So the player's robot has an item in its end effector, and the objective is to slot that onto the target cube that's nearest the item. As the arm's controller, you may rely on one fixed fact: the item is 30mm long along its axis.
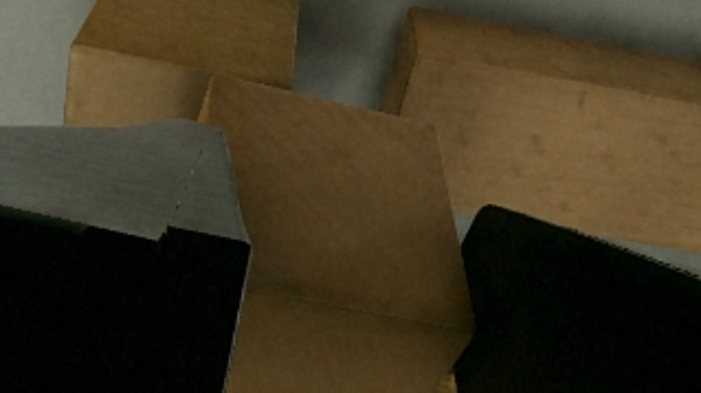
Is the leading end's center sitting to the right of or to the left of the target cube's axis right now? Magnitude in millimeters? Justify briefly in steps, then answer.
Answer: Leading end at [294, 176], target cube at [167, 153]
Gap along the axis ≈ 4.7 mm
Pushed straight on, it lands at [295, 154]
Its miss has a component of 126.6 px right
Scale that way ≈ 7.13 px/mm
Offset = 126.6 / 7.13 = 17.8 mm
Answer: 17.8 mm right
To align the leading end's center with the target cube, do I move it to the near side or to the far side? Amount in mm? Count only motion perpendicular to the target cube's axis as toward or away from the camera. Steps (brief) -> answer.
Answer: Leading end at [294, 176], target cube at [167, 153]
Gap along the axis ≈ 4.7 mm
Pushed straight on, it lands at [295, 154]
Its miss has a component of 20.4 px to the near side
Scale that way ≈ 5.63 px/mm
Offset = 20.4 / 5.63 = 3.6 mm
Answer: 3.6 mm to the far side
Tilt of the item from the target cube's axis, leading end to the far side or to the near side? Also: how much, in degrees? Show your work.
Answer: Leading end at [294, 176]
30 mm back along its center line: [291, 390]
If it were straight, that would be at [280, 371]
The difference has a component of 19.2 px to the far side
At about 6.53 px/mm, that's 19.2 / 6.53 = 2.9 mm
Its back end leans asin(2.9 / 30) = 6° that way, so its leading end points to the near side
Answer: 6° to the near side
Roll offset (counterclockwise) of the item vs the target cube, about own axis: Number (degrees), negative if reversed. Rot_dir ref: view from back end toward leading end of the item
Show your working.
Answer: Across its leading end, its midline runs from [186, 153] to [396, 198]
Matched to the target cube, that would run from [184, 161] to [399, 192]
So it's rolled about 5° clockwise
Answer: -5
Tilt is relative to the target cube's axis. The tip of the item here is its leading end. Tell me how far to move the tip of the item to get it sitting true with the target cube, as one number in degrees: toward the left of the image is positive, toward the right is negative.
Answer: -3°
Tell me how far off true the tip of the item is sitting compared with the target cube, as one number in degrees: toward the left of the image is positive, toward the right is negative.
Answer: 3°
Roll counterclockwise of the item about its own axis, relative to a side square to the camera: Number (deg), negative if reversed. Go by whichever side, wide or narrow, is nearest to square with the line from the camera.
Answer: -16
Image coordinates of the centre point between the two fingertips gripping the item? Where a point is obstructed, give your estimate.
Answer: [345, 191]
